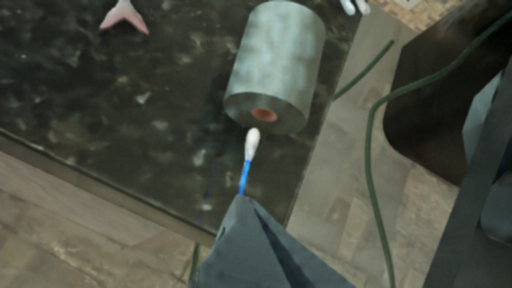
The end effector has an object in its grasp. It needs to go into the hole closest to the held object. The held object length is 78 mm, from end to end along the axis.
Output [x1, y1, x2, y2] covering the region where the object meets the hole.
[200, 60, 320, 180]
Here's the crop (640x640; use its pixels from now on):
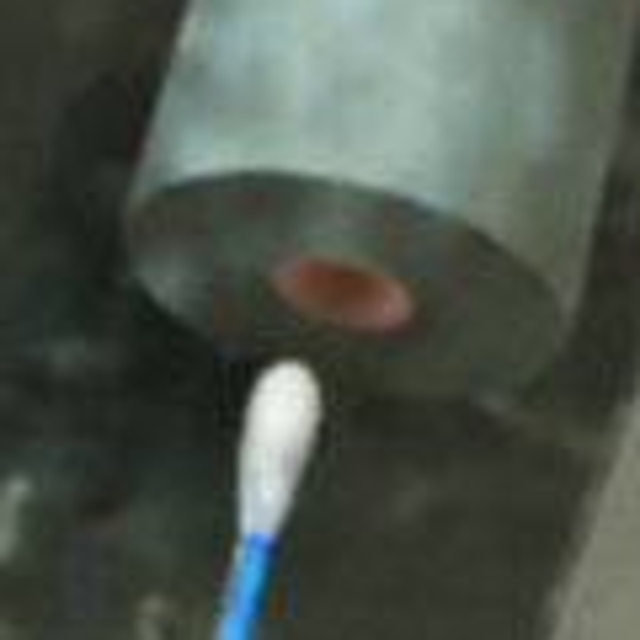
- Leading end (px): (293,369)
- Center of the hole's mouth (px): (342,293)
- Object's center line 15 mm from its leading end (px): (258,523)
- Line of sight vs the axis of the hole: 64°
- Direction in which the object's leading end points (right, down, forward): [0.18, -0.84, 0.50]
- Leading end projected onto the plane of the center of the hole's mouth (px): (309,308)
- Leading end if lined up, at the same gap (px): (326,356)
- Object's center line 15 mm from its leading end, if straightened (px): (249,532)
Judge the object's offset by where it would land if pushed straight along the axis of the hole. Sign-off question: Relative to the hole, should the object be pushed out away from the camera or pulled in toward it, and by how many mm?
In toward the camera, 4.4 mm
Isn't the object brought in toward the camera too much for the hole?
No
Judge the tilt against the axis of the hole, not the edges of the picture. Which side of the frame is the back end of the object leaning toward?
Right
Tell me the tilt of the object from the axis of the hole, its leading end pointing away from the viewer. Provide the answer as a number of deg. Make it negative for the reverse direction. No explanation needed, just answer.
9
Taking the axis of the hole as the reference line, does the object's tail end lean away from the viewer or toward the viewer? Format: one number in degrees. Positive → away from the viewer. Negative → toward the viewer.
-9
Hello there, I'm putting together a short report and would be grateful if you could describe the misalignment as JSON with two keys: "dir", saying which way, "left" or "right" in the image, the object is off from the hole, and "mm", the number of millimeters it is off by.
{"dir": "left", "mm": 2.4}
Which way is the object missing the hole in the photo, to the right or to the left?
It's missing it to the left.
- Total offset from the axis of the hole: 5.0 mm
